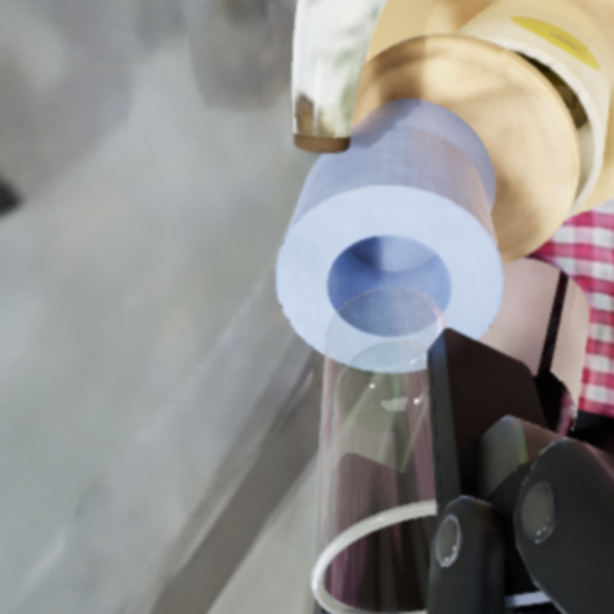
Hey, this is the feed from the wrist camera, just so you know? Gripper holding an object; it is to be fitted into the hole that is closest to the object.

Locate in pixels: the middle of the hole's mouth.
(389, 288)
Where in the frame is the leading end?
(385, 328)
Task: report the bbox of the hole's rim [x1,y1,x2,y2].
[326, 235, 451, 336]
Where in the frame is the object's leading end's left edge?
(326, 332)
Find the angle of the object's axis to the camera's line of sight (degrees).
47
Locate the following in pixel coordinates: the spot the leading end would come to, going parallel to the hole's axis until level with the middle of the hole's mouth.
(388, 281)
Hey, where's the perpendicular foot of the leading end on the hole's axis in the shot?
(386, 336)
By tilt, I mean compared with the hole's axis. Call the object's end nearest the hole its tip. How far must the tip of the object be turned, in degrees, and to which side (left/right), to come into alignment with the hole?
10 degrees, right
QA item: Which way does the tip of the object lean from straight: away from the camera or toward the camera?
The tip leans 5° toward the camera.
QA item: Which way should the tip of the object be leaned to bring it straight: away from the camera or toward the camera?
The tip should be leaned 5° away from the camera.
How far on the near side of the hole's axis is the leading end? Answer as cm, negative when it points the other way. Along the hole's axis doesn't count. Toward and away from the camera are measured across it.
+0.26
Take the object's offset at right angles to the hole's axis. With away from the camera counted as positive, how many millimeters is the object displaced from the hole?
-2.6 mm
